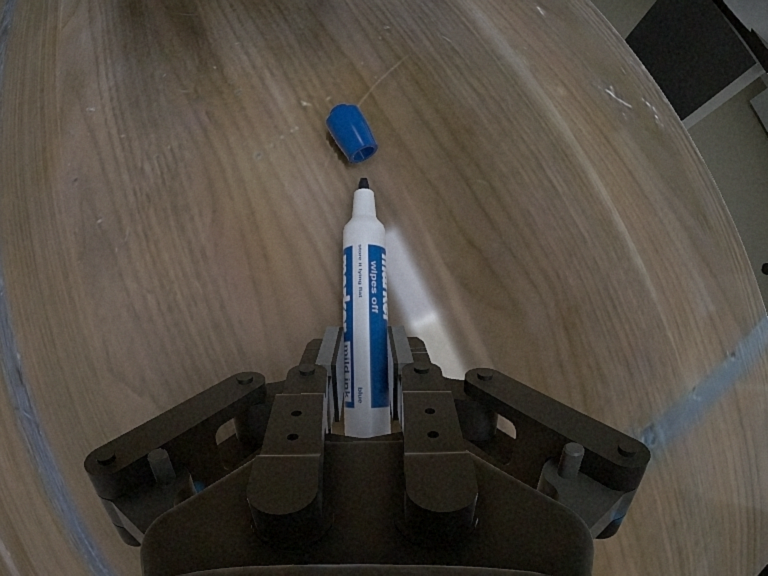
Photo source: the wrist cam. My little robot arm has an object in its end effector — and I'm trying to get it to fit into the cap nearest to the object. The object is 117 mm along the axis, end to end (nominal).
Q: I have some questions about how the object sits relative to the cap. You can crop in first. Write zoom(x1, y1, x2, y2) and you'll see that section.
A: zoom(310, 110, 440, 240)
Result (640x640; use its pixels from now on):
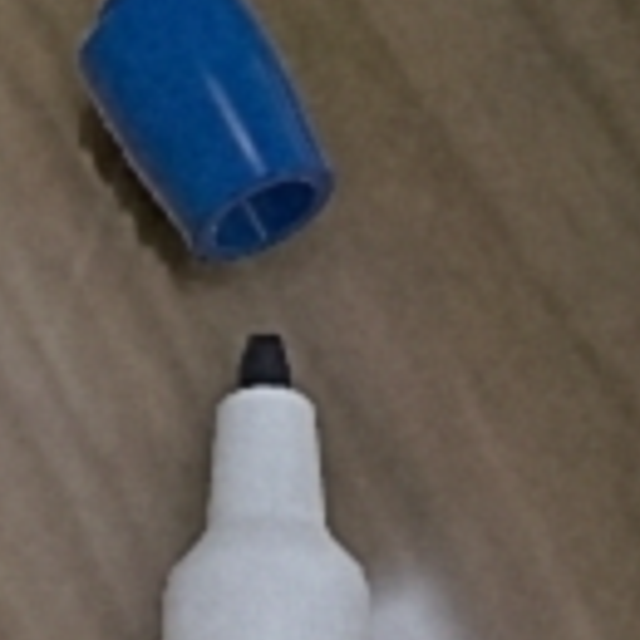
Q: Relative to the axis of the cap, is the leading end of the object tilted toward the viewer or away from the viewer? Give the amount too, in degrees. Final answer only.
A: away, 11°
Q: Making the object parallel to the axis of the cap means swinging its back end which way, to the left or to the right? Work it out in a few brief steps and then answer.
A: Leading end at (259,328)
20 mm back along its center line: (260,524)
If it were straight, that would be at (357,508)
The difference has a component of 91.8 px to the left
At about 11.17 px/mm, that's 91.8 / 11.17 = 8.2 mm
Its back end leans asin(8.2 / 20) = 24° that way, so its leading end points to the right
So: right
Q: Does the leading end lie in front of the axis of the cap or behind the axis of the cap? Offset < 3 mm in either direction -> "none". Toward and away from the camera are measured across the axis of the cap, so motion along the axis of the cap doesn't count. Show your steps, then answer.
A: Leading end at (259,328), cap at (265,216)
Gap along the axis ≈ 10.6 mm
Pushed straight in, it lands at (209,238)
Its miss has a component of 6.6 px toward the viewer
Scale that way ≈ 4.35 px/mm
Offset = 6.6 / 4.35 = 1.5 mm
So: none
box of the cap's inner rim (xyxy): [215, 181, 315, 249]
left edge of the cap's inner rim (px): (215,243)
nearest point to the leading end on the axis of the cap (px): (315,304)
